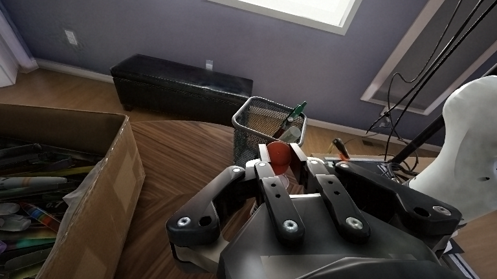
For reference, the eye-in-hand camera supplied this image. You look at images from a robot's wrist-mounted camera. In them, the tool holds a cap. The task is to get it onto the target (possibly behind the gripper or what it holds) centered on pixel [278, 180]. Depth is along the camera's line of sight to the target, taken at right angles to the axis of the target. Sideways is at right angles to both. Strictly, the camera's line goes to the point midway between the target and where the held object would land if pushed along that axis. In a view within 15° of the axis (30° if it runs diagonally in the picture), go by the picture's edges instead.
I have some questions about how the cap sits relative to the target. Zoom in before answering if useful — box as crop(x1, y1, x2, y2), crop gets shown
crop(230, 110, 330, 210)
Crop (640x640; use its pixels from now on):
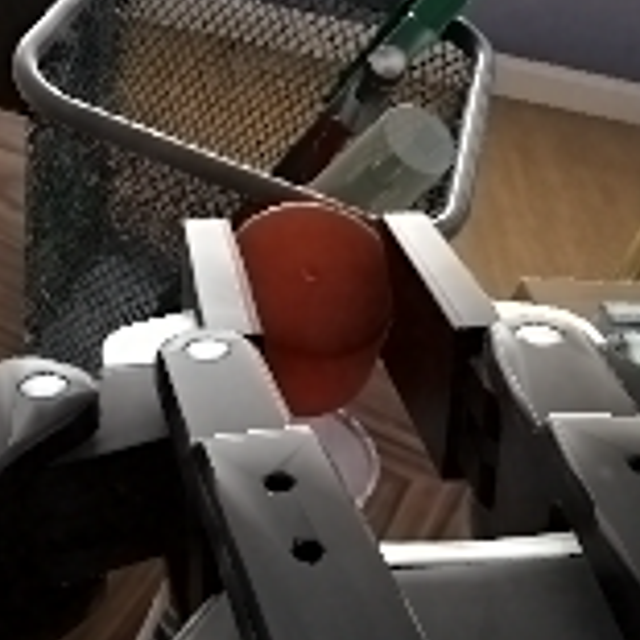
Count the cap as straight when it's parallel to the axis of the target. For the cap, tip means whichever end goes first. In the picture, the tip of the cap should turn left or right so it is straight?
left
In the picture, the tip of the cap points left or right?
right
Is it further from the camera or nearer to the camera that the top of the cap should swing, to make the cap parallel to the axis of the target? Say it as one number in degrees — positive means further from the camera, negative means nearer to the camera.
+18
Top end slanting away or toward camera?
toward
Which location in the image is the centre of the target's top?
(311, 449)
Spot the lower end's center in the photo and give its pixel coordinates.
(292, 342)
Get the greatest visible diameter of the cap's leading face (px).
167 px
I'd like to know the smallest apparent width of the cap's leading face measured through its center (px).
144 px
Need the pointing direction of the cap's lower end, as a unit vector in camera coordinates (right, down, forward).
[0.00, 0.57, 0.82]
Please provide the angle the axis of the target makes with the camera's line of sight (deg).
42°
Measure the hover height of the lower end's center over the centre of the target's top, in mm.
19 mm
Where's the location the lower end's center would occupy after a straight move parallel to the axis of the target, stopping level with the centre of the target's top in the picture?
(257, 414)
